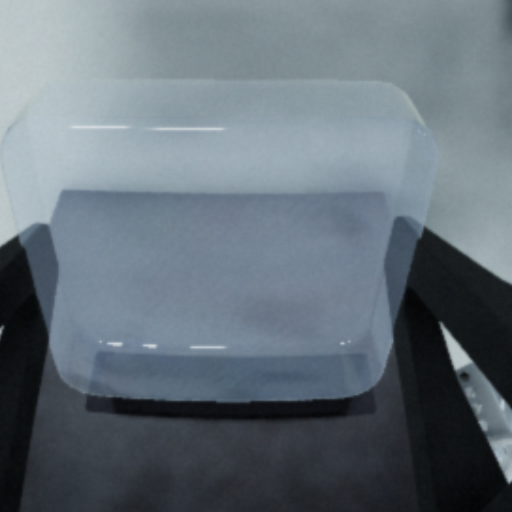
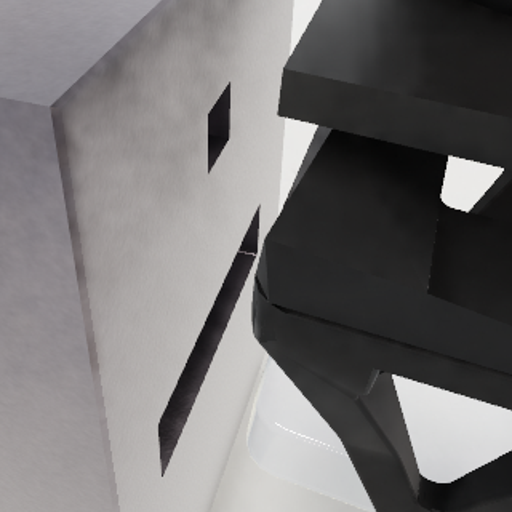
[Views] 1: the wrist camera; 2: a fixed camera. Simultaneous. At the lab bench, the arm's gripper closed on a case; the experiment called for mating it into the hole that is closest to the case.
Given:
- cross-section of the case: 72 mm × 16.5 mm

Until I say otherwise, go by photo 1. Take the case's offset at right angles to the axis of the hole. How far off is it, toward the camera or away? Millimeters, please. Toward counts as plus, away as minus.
+5.7 mm

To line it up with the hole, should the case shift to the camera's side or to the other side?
the other side

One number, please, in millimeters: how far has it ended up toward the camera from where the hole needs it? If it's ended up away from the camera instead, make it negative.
+5.7 mm

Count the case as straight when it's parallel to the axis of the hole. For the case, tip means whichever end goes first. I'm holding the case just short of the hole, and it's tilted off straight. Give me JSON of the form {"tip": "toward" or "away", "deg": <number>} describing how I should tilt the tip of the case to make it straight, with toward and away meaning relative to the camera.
{"tip": "away", "deg": 6}

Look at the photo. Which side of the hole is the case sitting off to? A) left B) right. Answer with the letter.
A
